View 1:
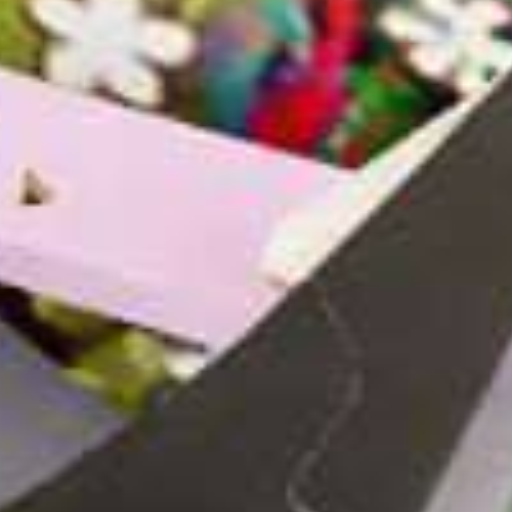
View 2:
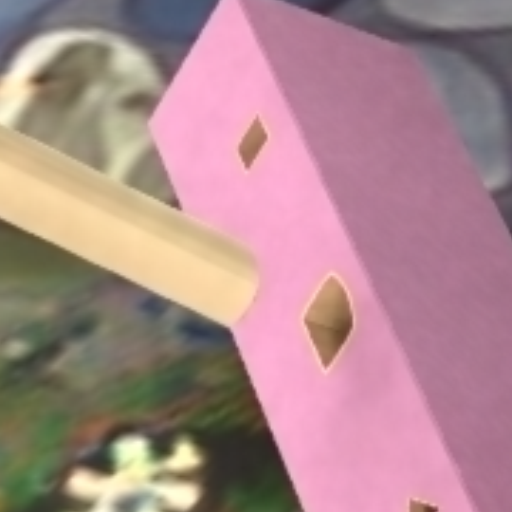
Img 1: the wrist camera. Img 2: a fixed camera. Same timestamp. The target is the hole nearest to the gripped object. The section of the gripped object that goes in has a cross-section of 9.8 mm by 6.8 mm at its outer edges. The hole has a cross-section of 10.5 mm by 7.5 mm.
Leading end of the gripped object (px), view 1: [303, 260]
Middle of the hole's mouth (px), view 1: [305, 273]
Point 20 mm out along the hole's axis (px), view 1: [327, 238]
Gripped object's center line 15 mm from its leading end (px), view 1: [330, 245]
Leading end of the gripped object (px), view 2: [244, 284]
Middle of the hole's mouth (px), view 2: [330, 318]
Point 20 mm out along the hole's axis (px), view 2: [177, 268]
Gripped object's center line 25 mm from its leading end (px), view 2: [51, 193]
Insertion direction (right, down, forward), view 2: [0.83, 0.27, 0.48]
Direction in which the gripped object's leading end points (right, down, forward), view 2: [0.81, 0.38, 0.44]
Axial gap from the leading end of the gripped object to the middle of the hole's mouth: 13 mm
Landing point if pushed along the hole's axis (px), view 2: [340, 316]
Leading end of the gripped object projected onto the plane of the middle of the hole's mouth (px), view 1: [290, 281]
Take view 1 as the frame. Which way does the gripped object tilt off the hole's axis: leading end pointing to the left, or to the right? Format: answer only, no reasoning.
Left
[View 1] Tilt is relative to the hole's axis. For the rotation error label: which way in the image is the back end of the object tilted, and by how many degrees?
Right, 4°
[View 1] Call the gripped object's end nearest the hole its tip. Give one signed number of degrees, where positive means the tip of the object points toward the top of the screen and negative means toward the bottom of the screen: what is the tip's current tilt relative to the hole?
6
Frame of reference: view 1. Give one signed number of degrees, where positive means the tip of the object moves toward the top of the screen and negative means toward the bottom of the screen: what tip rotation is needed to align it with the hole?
-6
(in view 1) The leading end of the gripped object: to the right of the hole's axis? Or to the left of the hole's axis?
Left
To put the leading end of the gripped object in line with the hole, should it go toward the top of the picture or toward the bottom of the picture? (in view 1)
Up
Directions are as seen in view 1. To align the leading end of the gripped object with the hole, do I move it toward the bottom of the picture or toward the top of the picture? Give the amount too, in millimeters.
Up, 1 mm
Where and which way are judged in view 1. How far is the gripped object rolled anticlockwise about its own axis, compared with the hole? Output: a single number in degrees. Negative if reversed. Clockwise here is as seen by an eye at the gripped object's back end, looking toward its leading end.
0
